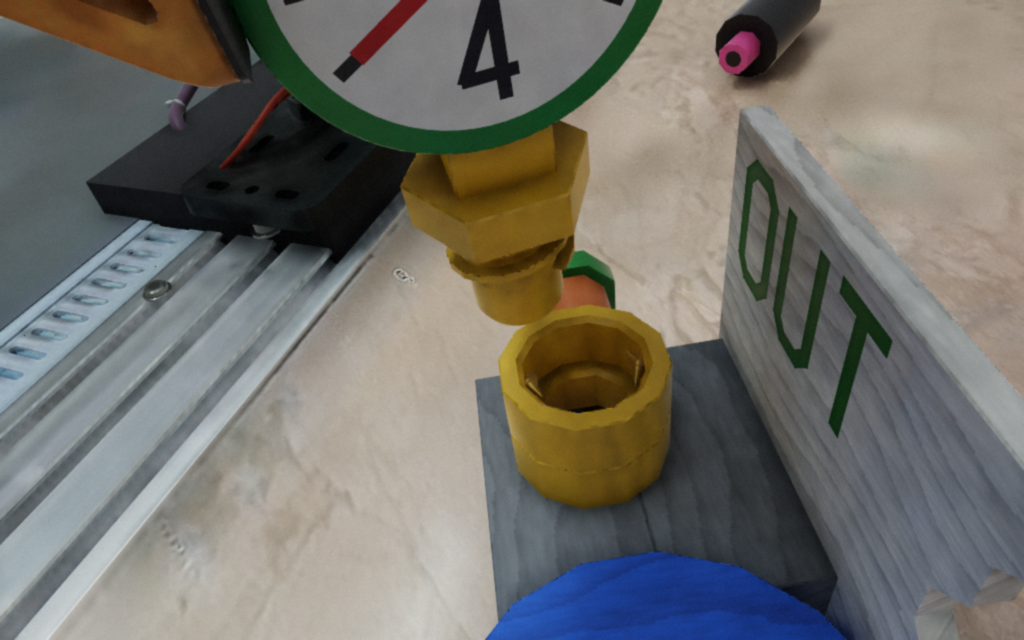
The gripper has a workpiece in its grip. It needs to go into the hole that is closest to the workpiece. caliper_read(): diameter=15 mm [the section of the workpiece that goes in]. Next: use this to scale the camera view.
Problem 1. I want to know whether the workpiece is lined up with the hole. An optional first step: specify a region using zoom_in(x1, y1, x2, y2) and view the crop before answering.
zoom_in(210, 0, 800, 590)
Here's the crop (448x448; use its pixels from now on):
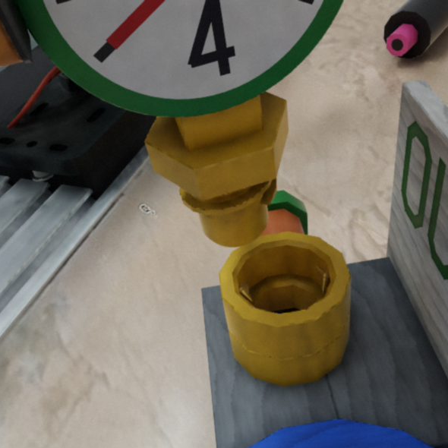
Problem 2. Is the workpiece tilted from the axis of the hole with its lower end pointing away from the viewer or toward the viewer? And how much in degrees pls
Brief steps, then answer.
Lower end at [235, 225]
30 mm back along its center line: [215, 115]
If it were straight, that would be at [217, 104]
The difference has a component of 9.6 px toward the viewer
At about 2.61 px/mm, that's 9.6 / 2.61 = 3.7 mm
Its rear end leans asin(3.7 / 30) = 7° that way, so its lower end points away from the viewer
Final answer: 7° away
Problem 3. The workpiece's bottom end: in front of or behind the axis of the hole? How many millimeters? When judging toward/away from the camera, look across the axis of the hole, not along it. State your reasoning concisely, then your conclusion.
Lower end at [235, 225], hole at [283, 274]
Gap along the axis ≈ 10.2 mm
Pushed straight in, it lands at [240, 258]
Its miss has a component of 20.7 px away from the viewer
Scale that way ≈ 3.04 px/mm
Offset = 20.7 / 3.04 = 6.8 mm
Final answer: 6.8 mm behind
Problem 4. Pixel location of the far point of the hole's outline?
[277, 241]
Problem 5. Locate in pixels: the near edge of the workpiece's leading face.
[237, 250]
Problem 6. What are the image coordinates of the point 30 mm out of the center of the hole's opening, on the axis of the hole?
[273, 163]
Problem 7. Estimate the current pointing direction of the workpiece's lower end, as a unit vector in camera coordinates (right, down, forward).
[0.13, 0.65, 0.75]
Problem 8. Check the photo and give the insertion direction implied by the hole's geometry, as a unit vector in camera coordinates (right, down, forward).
[0.13, 0.74, 0.66]
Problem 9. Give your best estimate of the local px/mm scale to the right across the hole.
4.4
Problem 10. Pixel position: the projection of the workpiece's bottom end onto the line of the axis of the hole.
[280, 240]
